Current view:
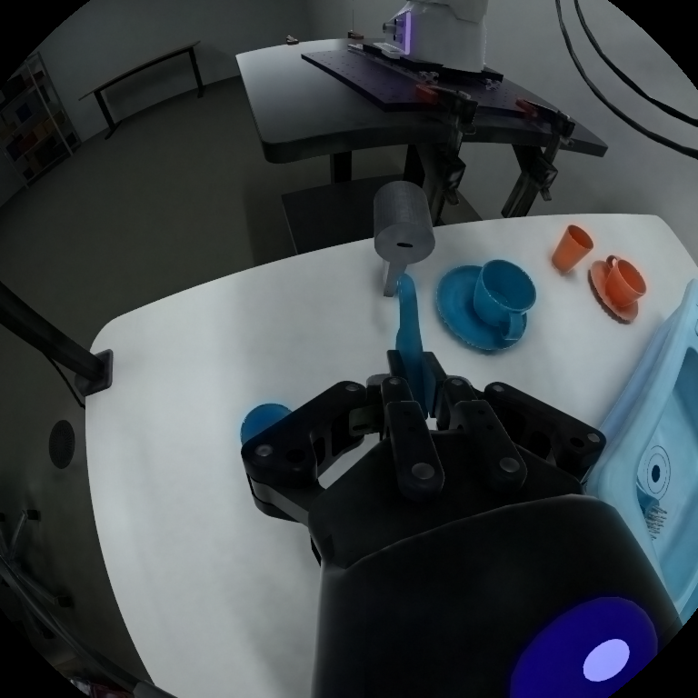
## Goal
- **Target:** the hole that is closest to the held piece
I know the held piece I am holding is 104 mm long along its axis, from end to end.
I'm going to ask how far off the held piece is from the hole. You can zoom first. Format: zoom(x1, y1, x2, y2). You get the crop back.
zoom(310, 190, 460, 340)
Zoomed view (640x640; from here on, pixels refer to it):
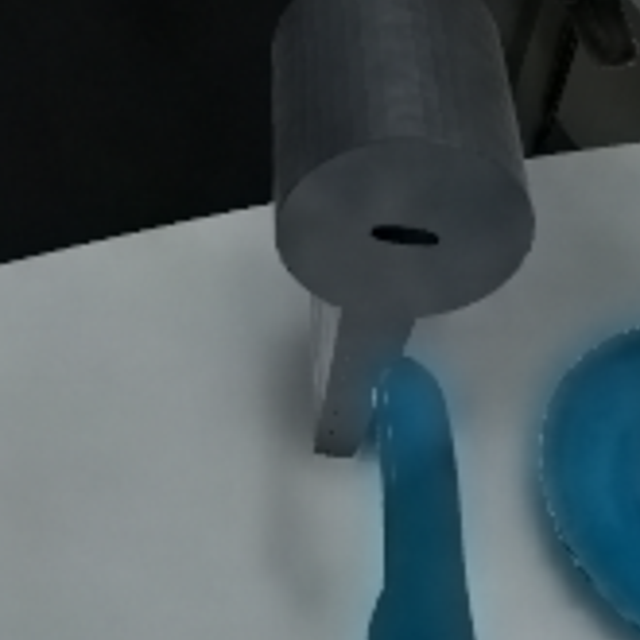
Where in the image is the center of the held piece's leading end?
(405, 360)
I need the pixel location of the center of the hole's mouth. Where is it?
(405, 235)
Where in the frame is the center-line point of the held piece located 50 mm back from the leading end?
(428, 611)
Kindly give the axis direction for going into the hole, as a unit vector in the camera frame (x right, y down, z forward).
[0.05, -0.91, 0.41]
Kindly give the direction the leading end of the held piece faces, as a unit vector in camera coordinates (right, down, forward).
[0.05, -0.85, 0.52]
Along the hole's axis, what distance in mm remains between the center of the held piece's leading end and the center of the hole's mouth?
34 mm
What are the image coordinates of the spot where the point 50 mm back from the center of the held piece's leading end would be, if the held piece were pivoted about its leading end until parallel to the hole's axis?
(420, 633)
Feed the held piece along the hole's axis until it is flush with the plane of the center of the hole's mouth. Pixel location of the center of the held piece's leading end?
(394, 217)
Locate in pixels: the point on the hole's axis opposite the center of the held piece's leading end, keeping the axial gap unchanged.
(417, 379)
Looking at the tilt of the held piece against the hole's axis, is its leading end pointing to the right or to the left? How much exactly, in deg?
left, 1°
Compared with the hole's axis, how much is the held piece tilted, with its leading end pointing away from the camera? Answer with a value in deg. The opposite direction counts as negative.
7
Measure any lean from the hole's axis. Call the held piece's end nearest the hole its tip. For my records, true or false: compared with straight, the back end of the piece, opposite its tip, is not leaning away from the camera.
True
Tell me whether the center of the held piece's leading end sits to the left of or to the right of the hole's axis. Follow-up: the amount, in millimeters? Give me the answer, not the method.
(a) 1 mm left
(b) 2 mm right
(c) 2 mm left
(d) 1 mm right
c
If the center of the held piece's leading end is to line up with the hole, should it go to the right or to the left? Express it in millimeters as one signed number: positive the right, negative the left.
2
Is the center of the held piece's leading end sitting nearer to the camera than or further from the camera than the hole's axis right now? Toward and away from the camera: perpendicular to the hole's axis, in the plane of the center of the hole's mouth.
nearer
